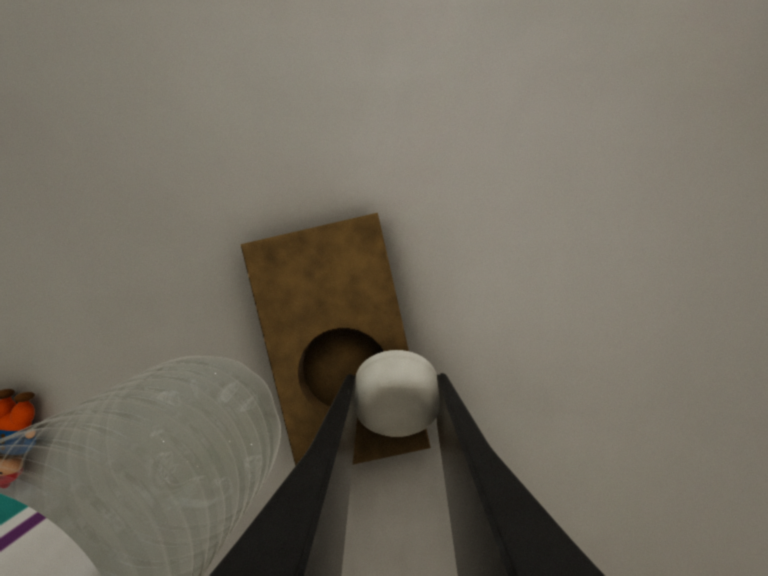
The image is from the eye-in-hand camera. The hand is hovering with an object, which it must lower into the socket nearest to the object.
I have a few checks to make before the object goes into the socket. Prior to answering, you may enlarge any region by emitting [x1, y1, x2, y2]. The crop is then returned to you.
[270, 190, 610, 530]
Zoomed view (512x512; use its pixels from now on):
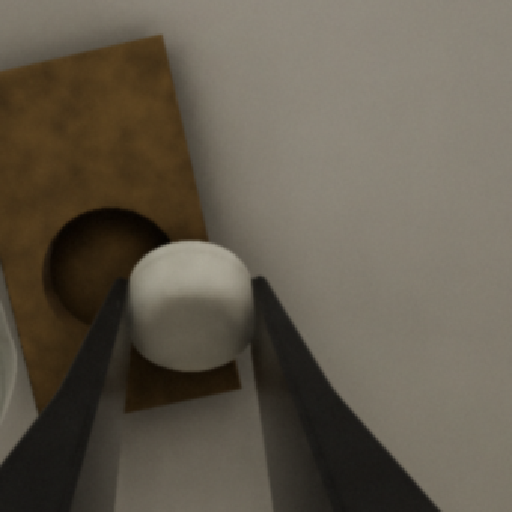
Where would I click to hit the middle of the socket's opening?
(111, 276)
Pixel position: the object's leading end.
(189, 289)
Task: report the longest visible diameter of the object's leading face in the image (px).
124 px
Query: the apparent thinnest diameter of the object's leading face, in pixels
92 px
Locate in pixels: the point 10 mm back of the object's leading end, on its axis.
(191, 323)
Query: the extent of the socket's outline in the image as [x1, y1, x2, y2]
[42, 207, 180, 343]
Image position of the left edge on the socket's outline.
(43, 264)
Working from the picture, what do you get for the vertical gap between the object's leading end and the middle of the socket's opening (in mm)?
8.7 mm
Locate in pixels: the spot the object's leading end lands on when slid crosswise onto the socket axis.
(106, 287)
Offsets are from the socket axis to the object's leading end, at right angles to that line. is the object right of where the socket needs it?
yes
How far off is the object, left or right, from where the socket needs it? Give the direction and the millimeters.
19.0 mm right
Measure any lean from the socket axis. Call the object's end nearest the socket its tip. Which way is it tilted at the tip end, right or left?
left
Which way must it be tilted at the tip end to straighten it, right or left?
right
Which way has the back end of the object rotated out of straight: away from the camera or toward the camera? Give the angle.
Away from the camera, 25.7°
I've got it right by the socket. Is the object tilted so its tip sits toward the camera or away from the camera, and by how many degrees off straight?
Tip toward the camera, 25.7°
